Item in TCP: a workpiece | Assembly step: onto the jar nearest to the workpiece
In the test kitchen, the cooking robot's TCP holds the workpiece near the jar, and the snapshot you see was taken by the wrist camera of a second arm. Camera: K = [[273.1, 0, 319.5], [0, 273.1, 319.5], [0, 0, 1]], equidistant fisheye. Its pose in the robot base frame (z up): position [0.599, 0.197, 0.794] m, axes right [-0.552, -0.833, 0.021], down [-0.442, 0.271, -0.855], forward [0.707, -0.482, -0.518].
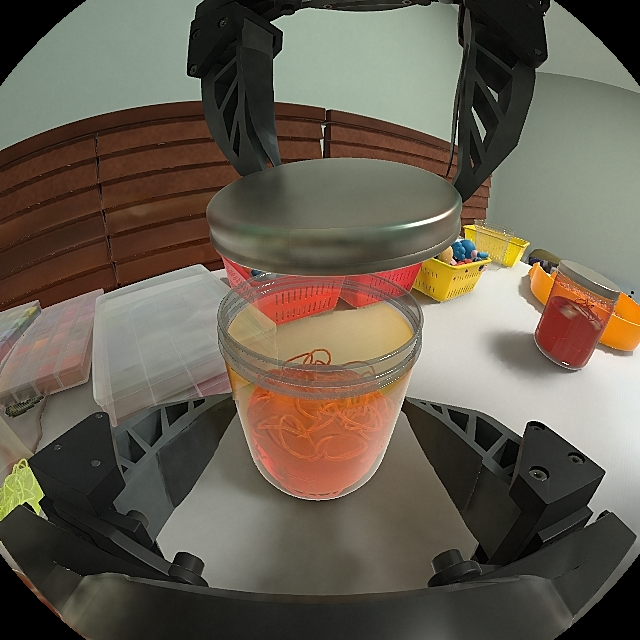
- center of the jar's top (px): (321, 299)
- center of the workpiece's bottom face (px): (334, 207)
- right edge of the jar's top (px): (420, 304)
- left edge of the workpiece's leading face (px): (218, 218)
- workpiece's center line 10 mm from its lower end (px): (332, 179)
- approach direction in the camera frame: [-0.02, 0.86, 0.52]
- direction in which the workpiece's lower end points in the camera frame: [0.07, 0.71, 0.70]
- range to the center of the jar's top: 10.8 cm
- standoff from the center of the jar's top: 36.4 mm
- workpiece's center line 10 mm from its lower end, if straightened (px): (335, 178)
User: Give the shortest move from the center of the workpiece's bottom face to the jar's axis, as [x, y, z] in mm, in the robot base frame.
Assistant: [3.9, 1.7, 0.0]
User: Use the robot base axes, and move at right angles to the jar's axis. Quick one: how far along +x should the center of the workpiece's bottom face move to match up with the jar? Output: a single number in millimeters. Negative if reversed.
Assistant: 3.9
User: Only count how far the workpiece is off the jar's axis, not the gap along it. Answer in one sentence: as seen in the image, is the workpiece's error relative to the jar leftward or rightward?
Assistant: Its error is rightward.
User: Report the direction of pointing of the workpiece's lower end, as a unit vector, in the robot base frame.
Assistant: [0.14, -0.20, -0.97]
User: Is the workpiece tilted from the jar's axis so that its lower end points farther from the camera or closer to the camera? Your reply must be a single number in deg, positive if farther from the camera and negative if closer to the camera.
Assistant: 13
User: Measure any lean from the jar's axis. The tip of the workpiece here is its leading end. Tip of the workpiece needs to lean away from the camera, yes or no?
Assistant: No
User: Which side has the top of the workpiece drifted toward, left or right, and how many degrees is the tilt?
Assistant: Left, 5°
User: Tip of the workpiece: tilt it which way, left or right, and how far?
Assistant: 5° to the left
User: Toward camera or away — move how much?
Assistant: 2.2 mm away from the camera.
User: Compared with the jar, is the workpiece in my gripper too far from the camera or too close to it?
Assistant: It's too close to the camera.
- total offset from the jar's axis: 4.3 mm
